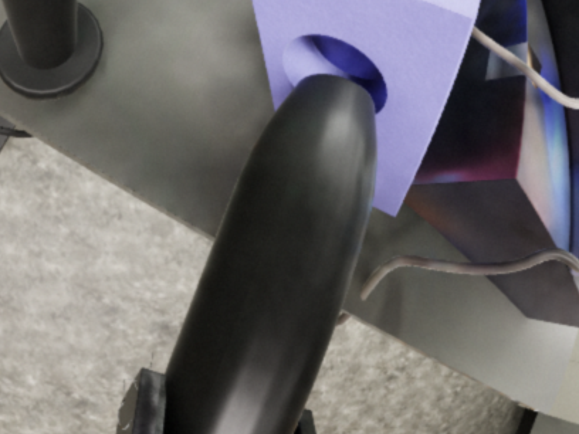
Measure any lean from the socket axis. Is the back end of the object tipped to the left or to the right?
right

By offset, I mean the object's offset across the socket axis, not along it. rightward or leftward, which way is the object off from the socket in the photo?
rightward

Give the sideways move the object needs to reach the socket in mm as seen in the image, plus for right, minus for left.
-3.4 mm

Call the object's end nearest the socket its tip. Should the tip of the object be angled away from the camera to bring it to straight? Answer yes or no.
yes

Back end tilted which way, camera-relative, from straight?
Away from the camera.

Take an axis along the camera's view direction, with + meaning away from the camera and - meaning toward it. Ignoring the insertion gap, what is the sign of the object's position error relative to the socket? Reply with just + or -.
-

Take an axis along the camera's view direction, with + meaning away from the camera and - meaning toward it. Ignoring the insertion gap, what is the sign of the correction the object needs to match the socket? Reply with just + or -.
+

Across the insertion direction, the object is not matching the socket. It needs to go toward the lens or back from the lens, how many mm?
Back from the lens, 3.9 mm.
